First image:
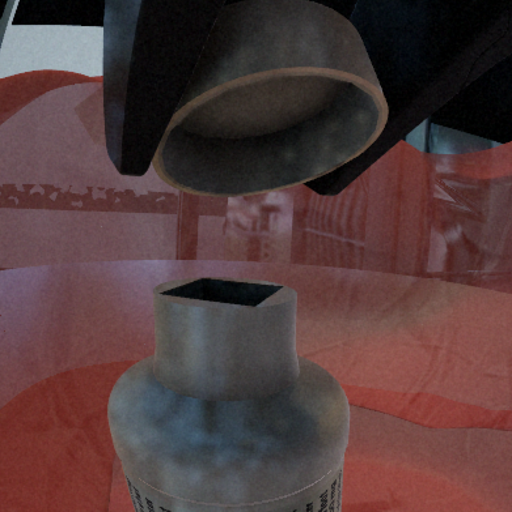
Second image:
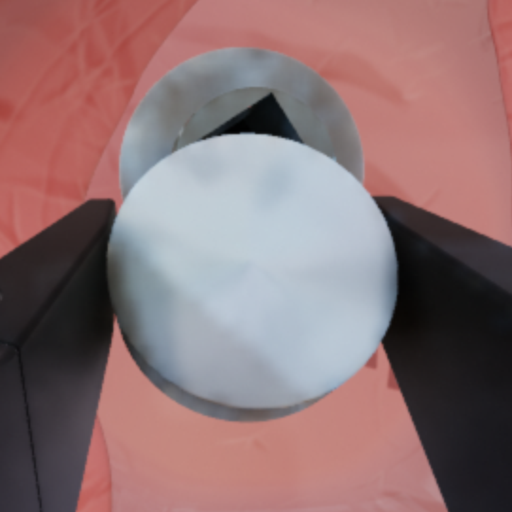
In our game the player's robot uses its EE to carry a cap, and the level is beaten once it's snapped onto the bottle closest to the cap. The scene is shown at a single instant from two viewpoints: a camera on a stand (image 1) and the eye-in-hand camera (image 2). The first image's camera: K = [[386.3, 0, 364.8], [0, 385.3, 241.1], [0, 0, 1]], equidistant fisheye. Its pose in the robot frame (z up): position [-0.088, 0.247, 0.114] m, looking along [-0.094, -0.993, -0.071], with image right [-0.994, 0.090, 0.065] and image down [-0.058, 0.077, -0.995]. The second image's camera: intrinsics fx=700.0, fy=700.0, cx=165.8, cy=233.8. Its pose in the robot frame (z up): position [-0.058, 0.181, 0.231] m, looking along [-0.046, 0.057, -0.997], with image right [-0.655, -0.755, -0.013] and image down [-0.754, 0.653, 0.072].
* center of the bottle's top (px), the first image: (224, 289)
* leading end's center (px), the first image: (272, 146)
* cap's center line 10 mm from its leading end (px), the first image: (262, 98)
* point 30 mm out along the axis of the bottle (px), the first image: (231, 147)
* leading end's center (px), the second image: (242, 290)
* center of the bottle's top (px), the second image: (254, 168)
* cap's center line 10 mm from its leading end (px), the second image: (248, 270)
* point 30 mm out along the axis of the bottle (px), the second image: (277, 164)
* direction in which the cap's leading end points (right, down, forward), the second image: [0.01, 0.36, 0.93]
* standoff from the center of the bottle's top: 2.79 cm
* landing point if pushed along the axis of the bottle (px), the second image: (228, 268)
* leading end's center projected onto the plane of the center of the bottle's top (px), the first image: (264, 314)
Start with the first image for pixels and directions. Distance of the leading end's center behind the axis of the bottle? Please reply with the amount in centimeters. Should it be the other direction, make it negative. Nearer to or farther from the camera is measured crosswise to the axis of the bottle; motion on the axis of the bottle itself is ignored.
-1.85
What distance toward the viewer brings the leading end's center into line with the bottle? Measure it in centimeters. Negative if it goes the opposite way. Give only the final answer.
-1.85
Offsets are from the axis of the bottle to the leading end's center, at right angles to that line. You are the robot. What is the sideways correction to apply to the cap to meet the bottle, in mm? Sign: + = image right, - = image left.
-7.6 mm
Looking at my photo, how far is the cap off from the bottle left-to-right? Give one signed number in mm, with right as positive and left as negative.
+7.6 mm
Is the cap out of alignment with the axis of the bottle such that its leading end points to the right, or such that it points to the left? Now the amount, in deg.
14.5 deg right
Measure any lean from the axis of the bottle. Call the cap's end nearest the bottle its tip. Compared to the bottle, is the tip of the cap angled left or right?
Right.
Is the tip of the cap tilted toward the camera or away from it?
toward
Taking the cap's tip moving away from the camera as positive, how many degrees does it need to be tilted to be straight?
21.0°
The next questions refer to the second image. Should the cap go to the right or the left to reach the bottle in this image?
The right
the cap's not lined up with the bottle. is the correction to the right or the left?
to the right
